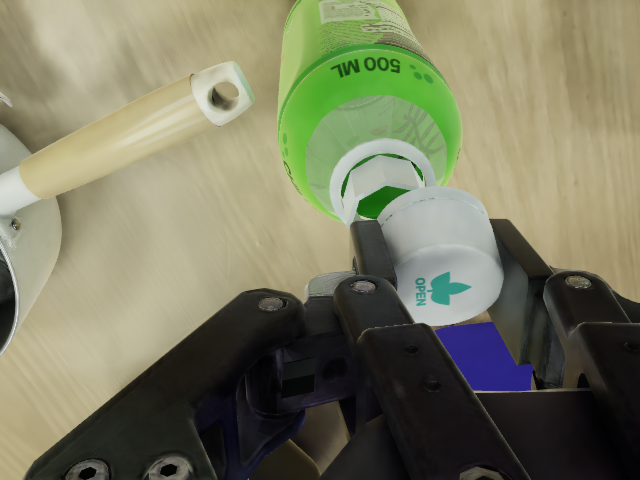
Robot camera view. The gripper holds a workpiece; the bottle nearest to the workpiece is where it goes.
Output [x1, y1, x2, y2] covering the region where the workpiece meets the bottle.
[290, 90, 520, 320]
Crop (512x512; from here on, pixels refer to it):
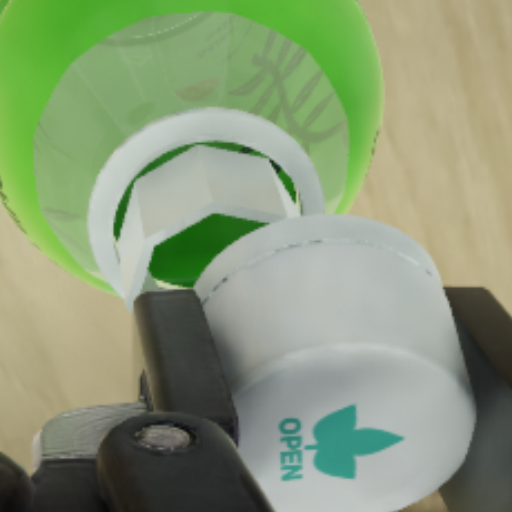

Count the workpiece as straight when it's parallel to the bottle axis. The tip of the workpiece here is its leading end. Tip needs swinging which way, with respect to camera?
Away from the camera.

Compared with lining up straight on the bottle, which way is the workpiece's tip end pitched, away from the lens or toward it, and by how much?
Toward the lens, 13°

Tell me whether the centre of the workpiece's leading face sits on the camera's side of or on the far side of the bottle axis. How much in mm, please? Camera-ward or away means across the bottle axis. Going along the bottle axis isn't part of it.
camera's side, 0.2 mm

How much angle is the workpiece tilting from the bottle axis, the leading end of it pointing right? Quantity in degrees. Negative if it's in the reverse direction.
+5

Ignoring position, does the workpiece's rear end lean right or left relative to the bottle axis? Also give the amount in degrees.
left, 5°

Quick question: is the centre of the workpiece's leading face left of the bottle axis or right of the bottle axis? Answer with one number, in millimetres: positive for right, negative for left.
+9.6

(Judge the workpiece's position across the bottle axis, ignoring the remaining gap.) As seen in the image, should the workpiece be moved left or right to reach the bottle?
Left
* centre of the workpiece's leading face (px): [313, 309]
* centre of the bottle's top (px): [223, 290]
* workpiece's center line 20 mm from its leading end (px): [338, 439]
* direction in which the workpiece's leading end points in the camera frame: [-0.01, -0.71, 0.70]
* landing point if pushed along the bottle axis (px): [298, 266]
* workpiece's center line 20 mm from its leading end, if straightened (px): [346, 405]
